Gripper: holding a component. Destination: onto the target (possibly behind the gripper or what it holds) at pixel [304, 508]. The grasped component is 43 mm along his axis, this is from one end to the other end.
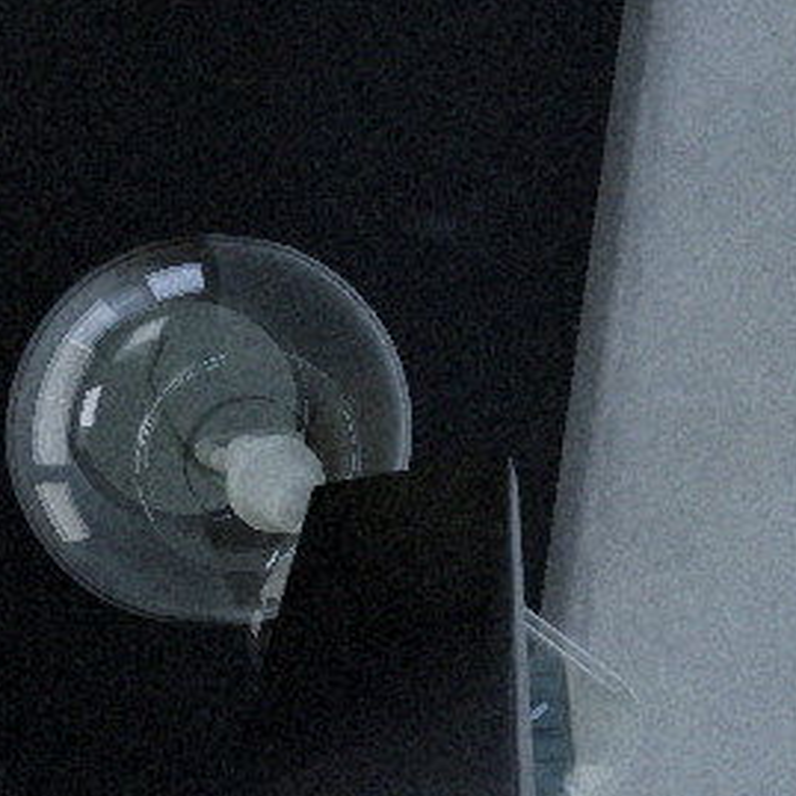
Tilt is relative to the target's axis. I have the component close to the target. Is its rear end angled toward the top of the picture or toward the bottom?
Bottom
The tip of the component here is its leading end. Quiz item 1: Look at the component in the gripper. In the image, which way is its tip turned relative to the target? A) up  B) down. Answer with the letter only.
A
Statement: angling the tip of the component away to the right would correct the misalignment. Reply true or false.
true
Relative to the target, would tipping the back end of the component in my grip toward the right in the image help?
No
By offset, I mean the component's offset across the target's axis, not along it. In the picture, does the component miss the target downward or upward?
It misses downward in the picture.
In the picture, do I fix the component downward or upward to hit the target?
Fix it upward in the picture.
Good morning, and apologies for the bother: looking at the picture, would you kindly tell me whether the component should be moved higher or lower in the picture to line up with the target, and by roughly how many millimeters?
Higher, by 5 mm
